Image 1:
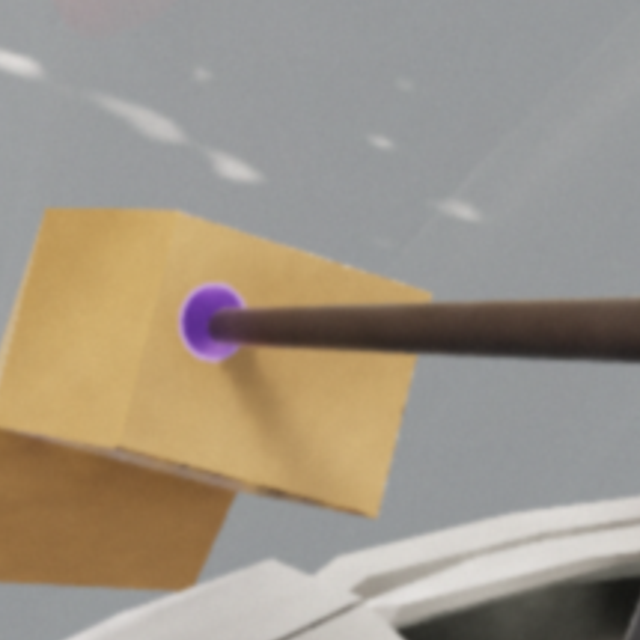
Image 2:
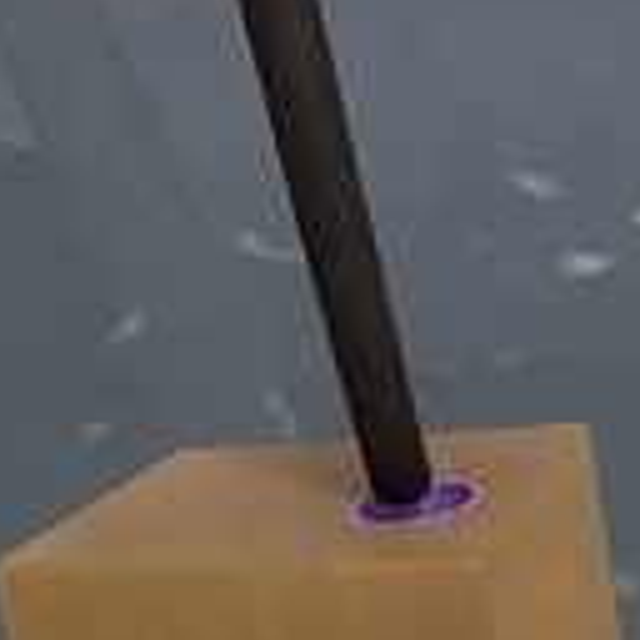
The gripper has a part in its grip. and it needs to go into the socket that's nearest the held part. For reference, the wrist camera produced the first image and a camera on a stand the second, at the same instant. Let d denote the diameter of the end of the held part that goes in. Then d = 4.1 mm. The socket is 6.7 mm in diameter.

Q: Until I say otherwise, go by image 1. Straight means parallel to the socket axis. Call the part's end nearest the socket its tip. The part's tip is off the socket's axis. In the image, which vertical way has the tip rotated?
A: Down

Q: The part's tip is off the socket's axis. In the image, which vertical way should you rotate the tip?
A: Up

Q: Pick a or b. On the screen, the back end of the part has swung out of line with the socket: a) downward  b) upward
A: b

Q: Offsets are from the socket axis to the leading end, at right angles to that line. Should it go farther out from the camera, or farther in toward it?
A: Farther in toward the camera, 0.6 mm.

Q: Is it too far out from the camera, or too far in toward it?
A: Too far out from the camera, 0.6 mm.

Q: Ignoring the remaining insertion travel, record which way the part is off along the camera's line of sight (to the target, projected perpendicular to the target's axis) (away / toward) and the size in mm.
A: Away, 0.6 mm

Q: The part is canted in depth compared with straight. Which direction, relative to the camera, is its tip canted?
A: Toward the camera

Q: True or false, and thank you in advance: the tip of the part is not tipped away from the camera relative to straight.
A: True

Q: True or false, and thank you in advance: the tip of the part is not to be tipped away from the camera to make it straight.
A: False
